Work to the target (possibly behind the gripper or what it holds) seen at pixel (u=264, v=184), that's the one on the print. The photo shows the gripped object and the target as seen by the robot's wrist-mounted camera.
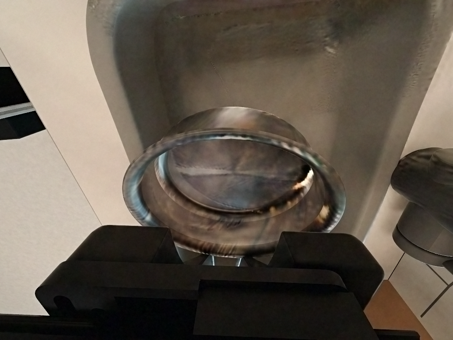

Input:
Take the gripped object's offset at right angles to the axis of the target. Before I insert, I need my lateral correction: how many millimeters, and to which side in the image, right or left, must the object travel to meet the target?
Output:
19 mm, right

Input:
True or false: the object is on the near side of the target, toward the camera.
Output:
True

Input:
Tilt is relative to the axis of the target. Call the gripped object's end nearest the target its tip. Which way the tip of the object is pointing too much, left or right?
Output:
It points too much to the right.

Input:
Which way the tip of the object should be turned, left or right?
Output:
It should be turned to the left.

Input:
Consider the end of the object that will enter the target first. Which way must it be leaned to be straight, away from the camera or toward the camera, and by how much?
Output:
Away from the camera, 14°

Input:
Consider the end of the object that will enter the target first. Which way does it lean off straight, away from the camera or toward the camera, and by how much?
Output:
Toward the camera, 14°

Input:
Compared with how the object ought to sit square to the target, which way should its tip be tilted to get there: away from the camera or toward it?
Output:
Away from the camera
